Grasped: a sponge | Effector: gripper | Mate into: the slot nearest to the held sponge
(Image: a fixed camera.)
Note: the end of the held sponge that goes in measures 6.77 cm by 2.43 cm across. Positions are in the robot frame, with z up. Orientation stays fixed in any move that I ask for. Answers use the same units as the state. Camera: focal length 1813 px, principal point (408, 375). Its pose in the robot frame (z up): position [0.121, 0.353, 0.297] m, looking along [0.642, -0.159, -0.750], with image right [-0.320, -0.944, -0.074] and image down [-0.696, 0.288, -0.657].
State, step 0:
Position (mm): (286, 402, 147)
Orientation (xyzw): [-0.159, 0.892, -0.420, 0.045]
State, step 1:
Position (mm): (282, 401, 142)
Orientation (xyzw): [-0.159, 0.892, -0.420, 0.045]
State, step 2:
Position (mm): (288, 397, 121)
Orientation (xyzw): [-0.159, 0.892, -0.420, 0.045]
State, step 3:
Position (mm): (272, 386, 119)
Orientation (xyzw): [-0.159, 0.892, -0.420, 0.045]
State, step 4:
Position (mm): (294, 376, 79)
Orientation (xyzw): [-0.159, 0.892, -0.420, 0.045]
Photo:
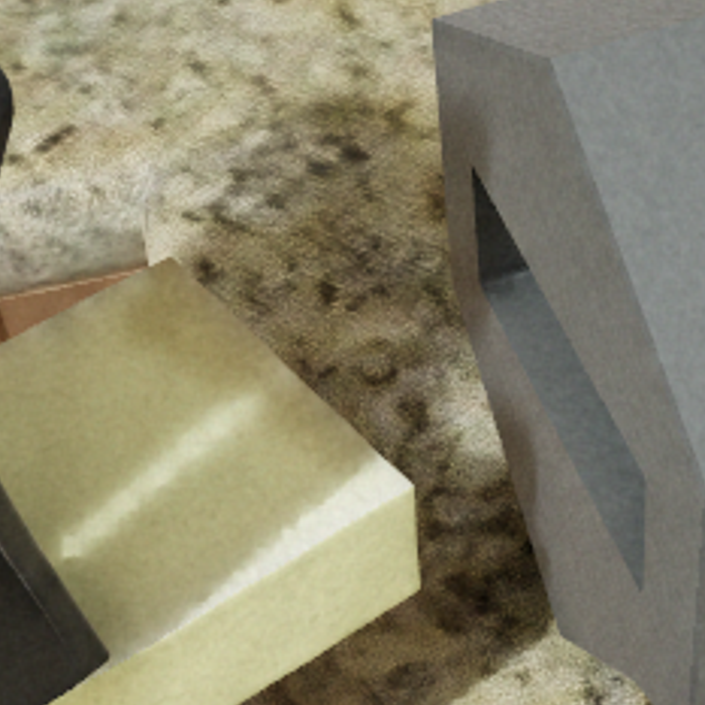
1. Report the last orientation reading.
[-0.159, 0.892, -0.420, 0.045]
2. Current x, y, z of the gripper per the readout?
(294, 376, 79)
